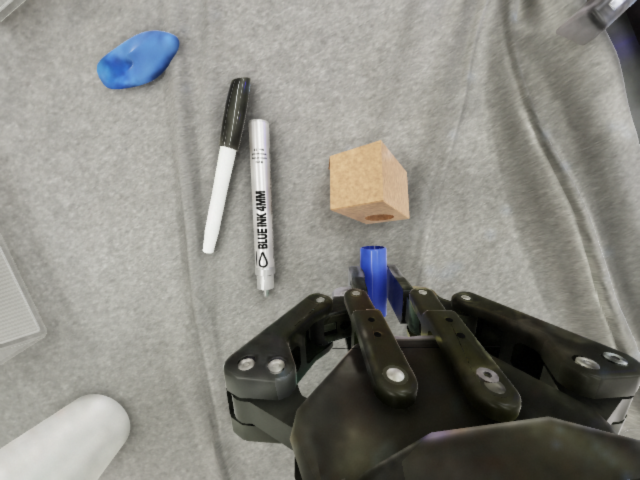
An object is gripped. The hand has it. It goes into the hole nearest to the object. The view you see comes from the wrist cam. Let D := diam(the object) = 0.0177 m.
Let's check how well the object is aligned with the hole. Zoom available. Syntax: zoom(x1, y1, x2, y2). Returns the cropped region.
zoom(310, 180, 450, 320)
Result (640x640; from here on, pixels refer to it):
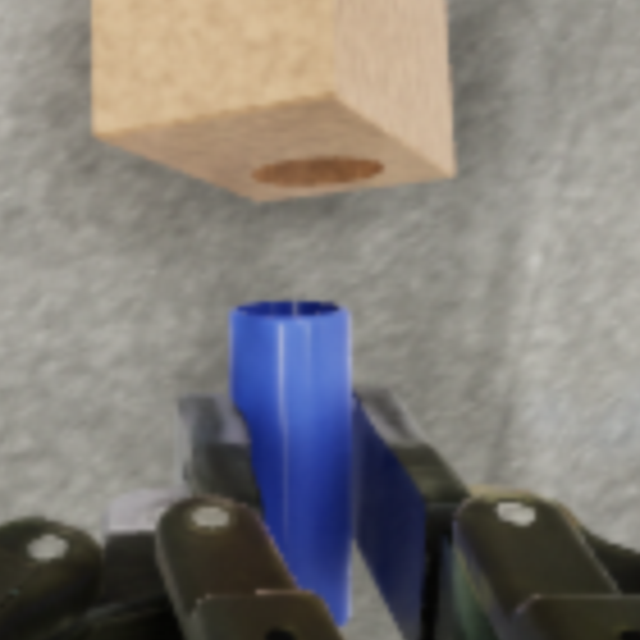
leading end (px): [288, 308]
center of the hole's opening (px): [316, 172]
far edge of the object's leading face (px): [289, 300]
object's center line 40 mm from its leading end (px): [293, 573]
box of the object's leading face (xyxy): [228, 300, 349, 317]
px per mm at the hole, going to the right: 6.9
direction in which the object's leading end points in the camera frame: [-0.04, -0.99, -0.11]
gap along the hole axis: 20 mm
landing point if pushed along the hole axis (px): [283, 170]
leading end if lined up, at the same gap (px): [321, 308]
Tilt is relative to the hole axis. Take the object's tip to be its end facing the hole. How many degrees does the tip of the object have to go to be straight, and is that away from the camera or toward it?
14°, away from the camera
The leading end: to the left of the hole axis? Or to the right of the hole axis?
left
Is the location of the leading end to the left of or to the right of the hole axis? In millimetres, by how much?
left, 5 mm
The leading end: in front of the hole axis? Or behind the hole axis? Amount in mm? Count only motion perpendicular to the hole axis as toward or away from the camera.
Can't tell exactly from this view: probably between 8 mm in front and 5 mm behind. A closer look or another angle would help.
